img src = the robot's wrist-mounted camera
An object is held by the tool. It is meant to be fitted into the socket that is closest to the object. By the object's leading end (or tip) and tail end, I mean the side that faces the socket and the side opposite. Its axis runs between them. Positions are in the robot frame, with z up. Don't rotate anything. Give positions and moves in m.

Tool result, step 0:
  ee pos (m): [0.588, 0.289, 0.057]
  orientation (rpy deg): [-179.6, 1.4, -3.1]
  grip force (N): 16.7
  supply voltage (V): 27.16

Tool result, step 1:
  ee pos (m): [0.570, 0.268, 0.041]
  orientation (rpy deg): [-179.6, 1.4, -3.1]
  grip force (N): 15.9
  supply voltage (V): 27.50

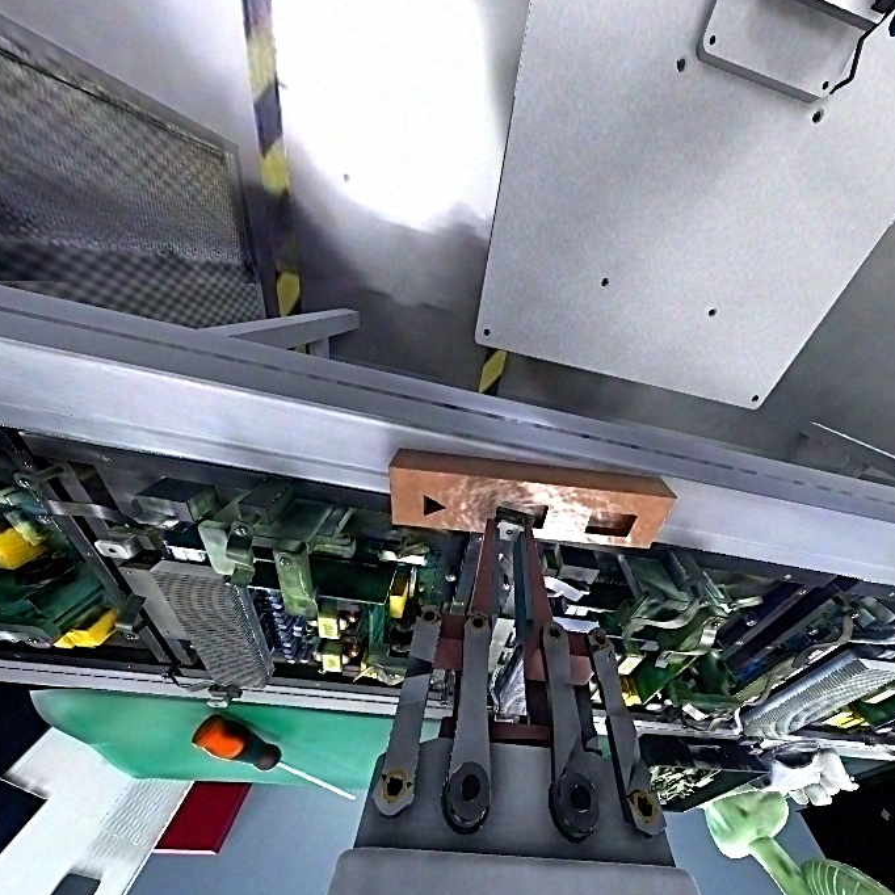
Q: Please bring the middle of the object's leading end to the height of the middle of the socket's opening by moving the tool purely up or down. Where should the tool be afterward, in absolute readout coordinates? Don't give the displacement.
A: [0.570, 0.268, 0.038]
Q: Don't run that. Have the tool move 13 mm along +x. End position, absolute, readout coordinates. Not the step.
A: [0.583, 0.268, 0.041]
